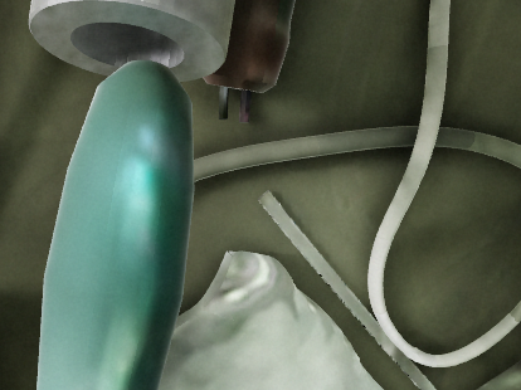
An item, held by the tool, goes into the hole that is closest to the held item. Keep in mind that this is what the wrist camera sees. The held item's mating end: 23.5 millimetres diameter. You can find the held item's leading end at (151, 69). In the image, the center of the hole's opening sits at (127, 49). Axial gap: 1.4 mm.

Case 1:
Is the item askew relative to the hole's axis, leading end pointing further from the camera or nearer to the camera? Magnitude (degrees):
Further, 10 deg
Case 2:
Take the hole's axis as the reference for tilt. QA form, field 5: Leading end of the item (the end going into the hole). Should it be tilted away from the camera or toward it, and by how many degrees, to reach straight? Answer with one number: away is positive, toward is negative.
-10°
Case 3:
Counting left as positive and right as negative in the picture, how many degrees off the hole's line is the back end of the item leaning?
2°
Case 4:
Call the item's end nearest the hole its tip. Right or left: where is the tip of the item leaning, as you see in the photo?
right
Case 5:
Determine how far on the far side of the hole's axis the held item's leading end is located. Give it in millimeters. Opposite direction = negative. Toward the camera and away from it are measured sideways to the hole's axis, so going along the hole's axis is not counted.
6
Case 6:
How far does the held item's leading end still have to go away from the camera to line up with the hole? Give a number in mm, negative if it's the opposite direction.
-6
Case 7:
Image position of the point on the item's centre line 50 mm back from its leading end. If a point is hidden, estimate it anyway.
(110, 289)
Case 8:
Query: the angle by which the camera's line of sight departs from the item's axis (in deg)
61 deg
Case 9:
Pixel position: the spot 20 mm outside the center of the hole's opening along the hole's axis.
(113, 143)
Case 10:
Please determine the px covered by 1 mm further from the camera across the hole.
1.8
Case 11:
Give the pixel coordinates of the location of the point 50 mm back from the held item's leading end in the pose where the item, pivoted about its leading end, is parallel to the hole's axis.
(117, 290)
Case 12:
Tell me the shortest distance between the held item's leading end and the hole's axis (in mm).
8 mm
